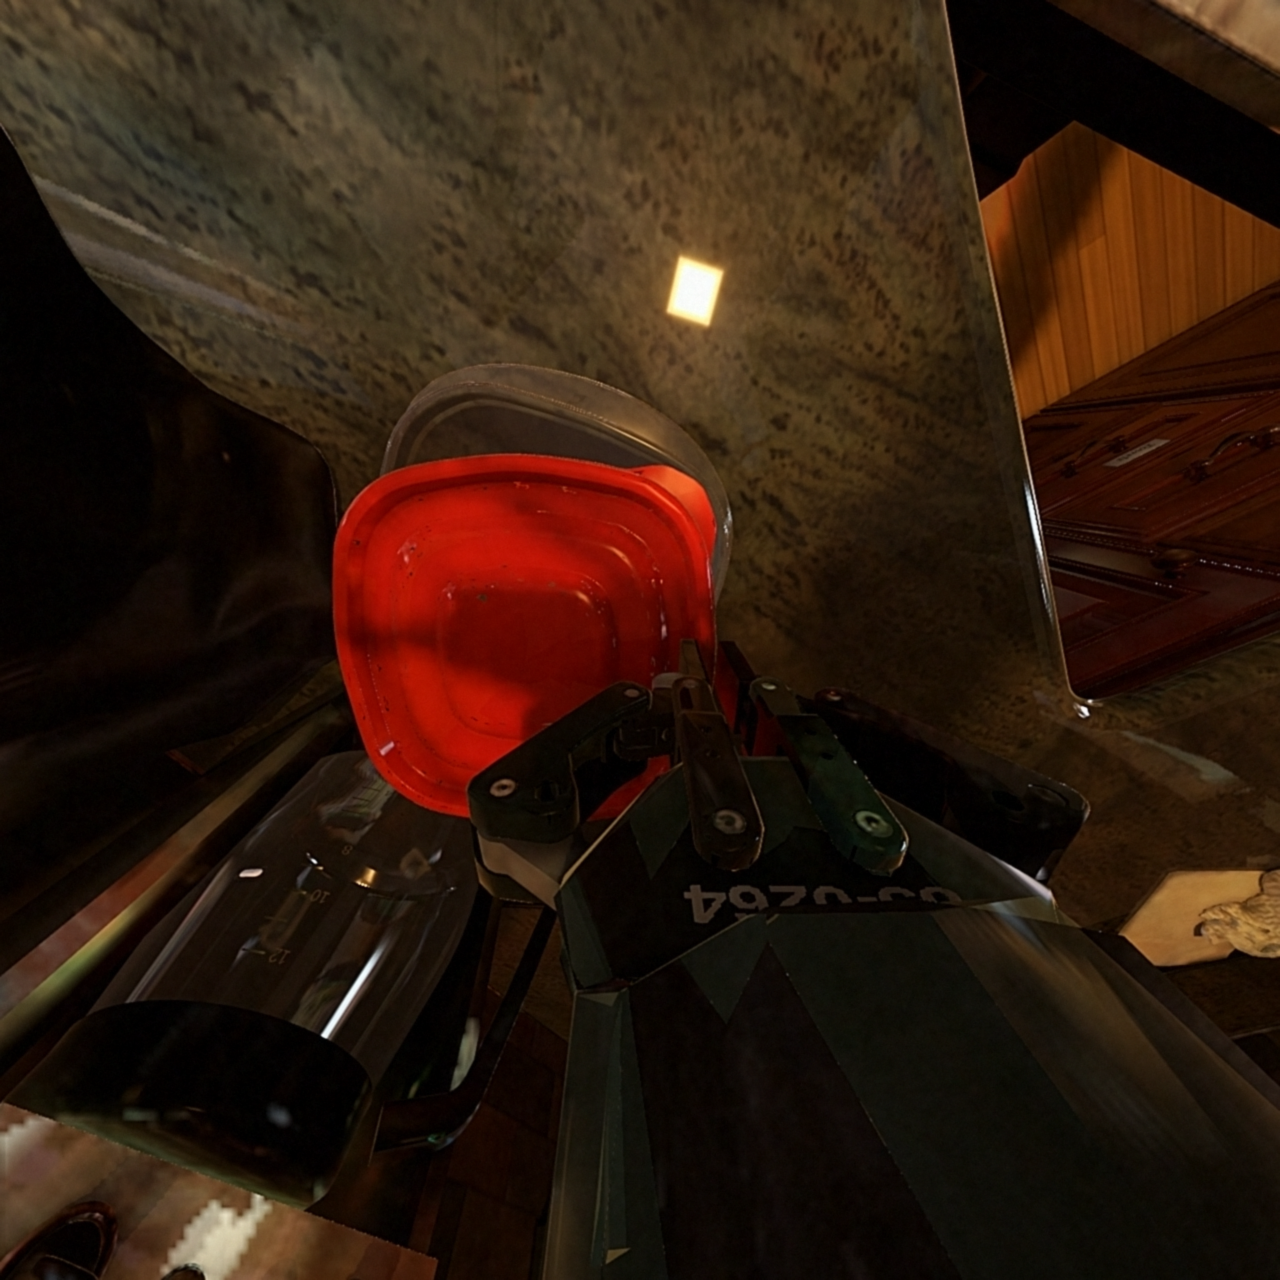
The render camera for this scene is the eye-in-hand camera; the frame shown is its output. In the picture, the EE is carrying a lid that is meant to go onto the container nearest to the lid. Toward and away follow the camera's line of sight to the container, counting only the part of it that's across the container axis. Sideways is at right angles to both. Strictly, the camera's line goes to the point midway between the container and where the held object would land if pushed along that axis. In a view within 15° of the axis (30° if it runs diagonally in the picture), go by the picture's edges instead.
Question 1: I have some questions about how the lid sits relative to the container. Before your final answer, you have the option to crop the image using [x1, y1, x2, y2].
[180, 240, 840, 900]
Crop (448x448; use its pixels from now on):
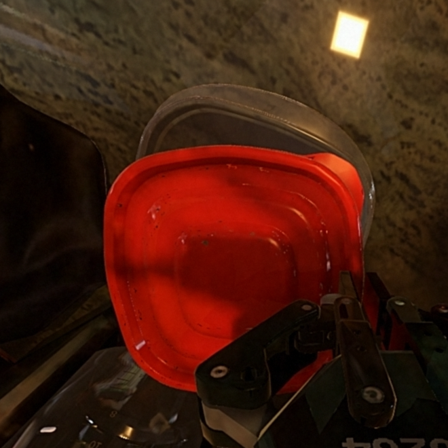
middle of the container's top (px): (247, 239)
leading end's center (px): (243, 277)
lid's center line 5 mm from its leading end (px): (241, 279)
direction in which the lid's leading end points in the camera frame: [0.00, -0.24, 0.97]
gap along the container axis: 18 mm
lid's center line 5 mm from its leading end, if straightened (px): (241, 280)
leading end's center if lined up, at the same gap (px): (241, 248)
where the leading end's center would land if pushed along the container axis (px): (249, 266)
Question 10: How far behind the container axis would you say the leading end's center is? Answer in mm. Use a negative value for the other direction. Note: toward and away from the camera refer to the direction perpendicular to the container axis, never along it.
+16
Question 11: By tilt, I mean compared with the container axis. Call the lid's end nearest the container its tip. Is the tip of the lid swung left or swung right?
It's swung right.
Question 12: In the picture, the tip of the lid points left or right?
right
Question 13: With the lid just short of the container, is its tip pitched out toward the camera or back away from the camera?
Back away from the camera
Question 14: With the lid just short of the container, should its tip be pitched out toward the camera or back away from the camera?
Out toward the camera
